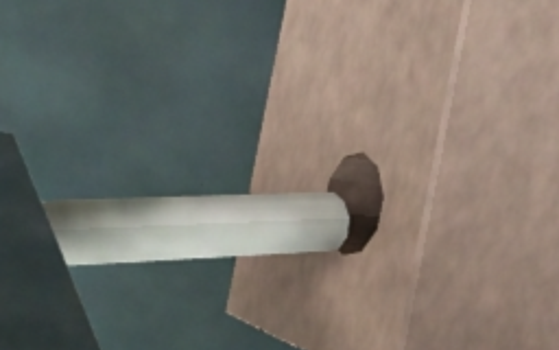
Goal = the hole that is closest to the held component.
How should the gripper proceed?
Swing the held component's tail end 7° up in the image and 7° away from the camera, pivoting on its leading end. Shift the held component 1.9 mm up in the image. Then slide it straight in.
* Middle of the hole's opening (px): x=352, y=203
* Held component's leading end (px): x=330, y=221
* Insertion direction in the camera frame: [0.81, 0.18, 0.56]
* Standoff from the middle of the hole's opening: 1.4 mm
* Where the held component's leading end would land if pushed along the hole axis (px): x=342, y=223
